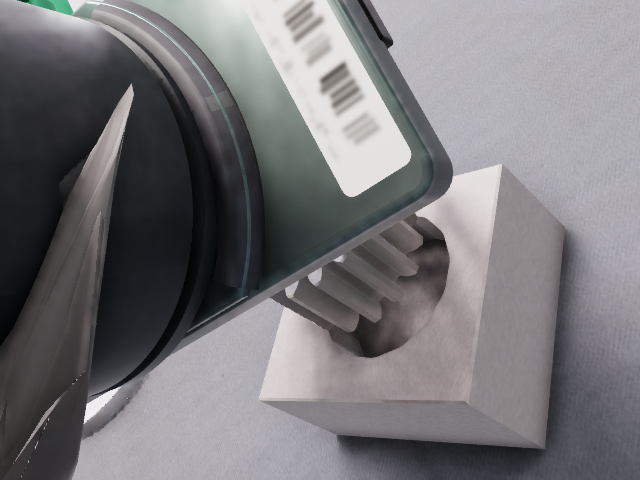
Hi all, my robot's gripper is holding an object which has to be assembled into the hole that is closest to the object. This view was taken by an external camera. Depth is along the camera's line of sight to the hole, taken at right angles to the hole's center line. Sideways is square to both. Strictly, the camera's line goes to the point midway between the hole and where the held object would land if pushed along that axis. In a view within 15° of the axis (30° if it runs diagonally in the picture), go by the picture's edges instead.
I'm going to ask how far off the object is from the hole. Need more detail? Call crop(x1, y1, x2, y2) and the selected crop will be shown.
crop(200, 40, 520, 360)
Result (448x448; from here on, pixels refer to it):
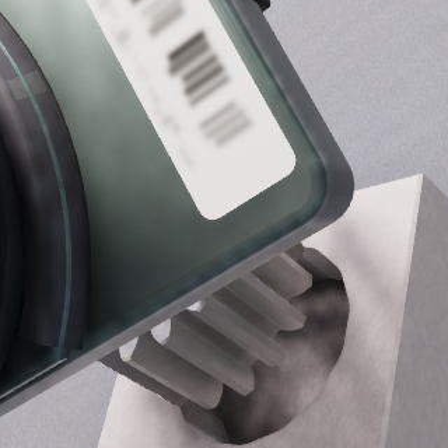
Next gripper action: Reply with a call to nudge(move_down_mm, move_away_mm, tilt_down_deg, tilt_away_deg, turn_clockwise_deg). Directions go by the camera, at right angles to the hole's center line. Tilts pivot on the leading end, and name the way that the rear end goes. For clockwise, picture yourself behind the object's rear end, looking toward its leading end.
nudge(1.1, -7.4, 1, 5, 0)
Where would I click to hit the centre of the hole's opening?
(256, 341)
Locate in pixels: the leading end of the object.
(222, 311)
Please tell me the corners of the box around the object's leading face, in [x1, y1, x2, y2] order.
[143, 219, 311, 410]
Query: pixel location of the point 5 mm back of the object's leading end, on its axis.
(208, 301)
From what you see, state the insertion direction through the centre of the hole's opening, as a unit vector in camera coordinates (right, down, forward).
[0.68, 0.46, 0.58]
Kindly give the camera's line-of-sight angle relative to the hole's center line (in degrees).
48.2 degrees
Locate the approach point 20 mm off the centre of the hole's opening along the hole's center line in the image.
(190, 296)
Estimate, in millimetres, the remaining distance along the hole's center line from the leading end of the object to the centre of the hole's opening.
5.4 mm
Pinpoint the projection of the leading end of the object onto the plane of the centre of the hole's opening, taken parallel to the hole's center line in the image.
(239, 322)
